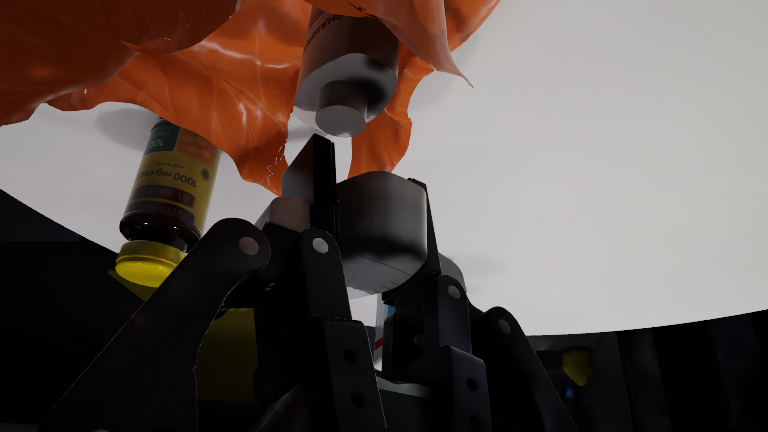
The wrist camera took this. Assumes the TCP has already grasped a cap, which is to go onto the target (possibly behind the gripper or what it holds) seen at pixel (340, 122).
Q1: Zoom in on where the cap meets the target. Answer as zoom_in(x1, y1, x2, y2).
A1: zoom_in(210, 0, 530, 320)
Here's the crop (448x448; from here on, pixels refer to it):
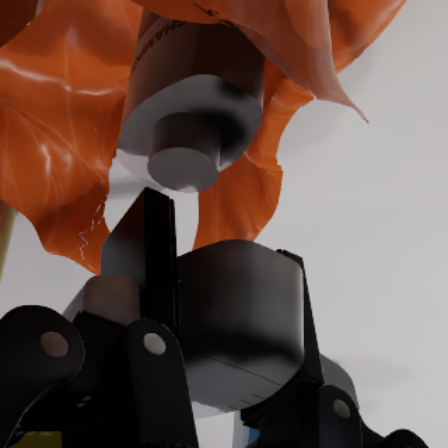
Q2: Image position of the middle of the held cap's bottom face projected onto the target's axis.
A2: [168, 307]
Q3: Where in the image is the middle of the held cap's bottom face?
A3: [210, 296]
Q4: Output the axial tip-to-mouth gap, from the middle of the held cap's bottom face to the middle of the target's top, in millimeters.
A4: 39.5 mm
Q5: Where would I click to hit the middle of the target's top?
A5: [182, 171]
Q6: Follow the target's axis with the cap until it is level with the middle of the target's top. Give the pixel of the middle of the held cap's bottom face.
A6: [221, 157]
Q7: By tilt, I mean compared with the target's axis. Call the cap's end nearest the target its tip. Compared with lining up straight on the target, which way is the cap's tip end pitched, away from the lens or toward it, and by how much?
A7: Away from the lens, 2°
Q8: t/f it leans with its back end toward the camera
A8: true
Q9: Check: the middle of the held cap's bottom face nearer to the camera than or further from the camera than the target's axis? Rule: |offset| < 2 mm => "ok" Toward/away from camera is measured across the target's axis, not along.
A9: nearer
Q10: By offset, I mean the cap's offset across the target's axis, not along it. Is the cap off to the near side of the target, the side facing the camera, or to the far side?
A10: near
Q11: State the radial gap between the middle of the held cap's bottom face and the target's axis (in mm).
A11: 11.7 mm
